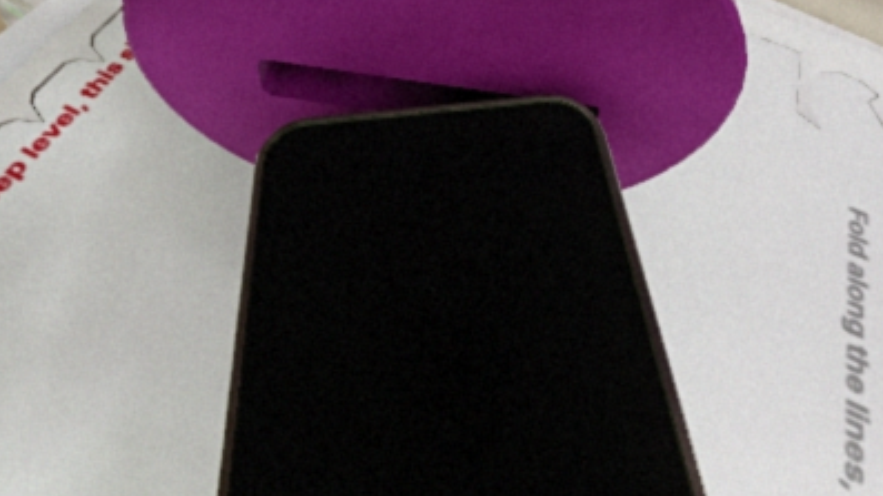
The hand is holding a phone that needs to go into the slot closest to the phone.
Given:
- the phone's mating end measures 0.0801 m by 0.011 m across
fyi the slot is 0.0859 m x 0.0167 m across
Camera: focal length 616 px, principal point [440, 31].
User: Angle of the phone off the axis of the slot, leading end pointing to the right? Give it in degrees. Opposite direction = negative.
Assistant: -10
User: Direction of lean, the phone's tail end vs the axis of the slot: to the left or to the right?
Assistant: right
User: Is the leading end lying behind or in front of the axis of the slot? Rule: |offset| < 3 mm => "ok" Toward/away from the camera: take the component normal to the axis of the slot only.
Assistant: in front
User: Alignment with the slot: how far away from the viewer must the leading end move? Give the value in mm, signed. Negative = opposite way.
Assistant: 4.8
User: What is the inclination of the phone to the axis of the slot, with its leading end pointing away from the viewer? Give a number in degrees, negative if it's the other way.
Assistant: 1
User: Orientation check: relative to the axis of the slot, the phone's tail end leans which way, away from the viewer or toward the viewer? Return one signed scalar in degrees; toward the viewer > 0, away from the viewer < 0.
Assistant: 1
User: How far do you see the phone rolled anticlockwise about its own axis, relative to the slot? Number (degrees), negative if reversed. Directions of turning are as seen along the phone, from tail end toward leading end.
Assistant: 10
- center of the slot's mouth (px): [428, 100]
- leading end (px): [427, 113]
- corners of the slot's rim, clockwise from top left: [256, 58], [603, 107], [582, 139], [263, 94]
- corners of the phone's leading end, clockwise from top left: [284, 115], [567, 88], [562, 111], [294, 137]
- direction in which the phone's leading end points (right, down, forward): [-0.08, -0.78, 0.62]
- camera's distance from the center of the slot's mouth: 15.8 cm
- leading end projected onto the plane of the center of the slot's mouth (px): [430, 91]
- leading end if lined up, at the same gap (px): [425, 122]
